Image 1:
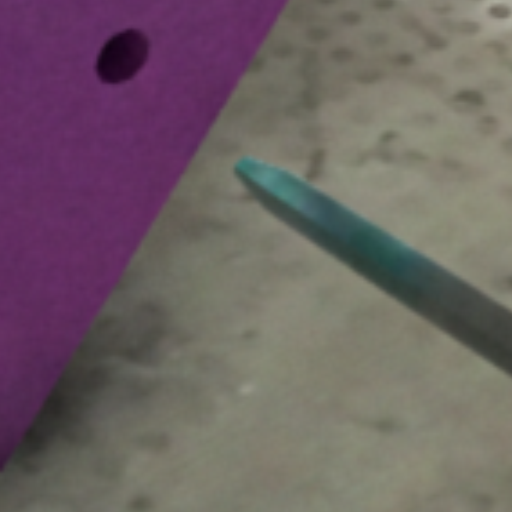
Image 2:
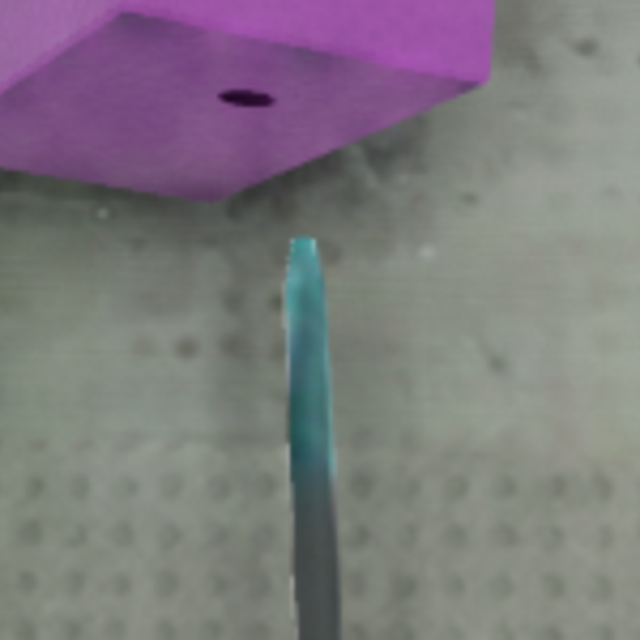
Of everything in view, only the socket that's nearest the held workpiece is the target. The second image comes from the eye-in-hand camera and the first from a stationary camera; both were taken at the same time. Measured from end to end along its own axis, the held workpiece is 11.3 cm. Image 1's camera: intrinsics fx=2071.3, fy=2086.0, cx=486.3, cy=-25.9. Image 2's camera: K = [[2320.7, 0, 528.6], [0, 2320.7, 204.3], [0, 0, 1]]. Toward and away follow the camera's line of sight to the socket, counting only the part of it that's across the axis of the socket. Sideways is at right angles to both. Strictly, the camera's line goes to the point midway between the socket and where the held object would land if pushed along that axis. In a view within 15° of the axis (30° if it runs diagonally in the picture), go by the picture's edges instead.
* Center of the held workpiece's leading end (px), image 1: (242, 167)
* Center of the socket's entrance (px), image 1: (122, 56)
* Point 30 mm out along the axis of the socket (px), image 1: (348, 279)
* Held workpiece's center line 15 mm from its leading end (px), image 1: (376, 255)
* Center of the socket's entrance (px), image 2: (247, 98)
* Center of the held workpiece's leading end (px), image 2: (303, 240)
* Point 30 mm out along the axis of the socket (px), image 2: (217, 462)
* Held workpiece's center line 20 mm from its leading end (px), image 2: (312, 475)
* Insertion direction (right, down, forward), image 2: [0.05, -0.97, 0.22]
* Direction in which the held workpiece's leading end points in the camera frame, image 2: [-0.07, -0.95, 0.32]
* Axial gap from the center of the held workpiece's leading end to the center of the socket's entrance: 10.6 mm
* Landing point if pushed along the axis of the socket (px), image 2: (312, 118)
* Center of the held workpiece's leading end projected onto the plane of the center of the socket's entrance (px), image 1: (169, 96)

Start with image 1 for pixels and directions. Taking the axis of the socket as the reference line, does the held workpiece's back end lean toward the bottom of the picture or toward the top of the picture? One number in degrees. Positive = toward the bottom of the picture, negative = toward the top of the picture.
-9

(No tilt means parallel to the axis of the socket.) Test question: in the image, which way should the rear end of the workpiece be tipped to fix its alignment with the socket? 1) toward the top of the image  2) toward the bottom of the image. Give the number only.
2

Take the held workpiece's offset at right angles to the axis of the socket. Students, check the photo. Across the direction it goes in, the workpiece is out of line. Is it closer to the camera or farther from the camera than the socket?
Farther

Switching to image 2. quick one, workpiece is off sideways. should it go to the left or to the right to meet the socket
to the left

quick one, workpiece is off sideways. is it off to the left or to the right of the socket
to the right

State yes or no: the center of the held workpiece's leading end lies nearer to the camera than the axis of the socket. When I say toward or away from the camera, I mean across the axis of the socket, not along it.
No

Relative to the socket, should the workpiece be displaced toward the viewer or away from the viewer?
Toward the viewer

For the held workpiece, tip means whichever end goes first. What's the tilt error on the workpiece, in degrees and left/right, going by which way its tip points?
6° left
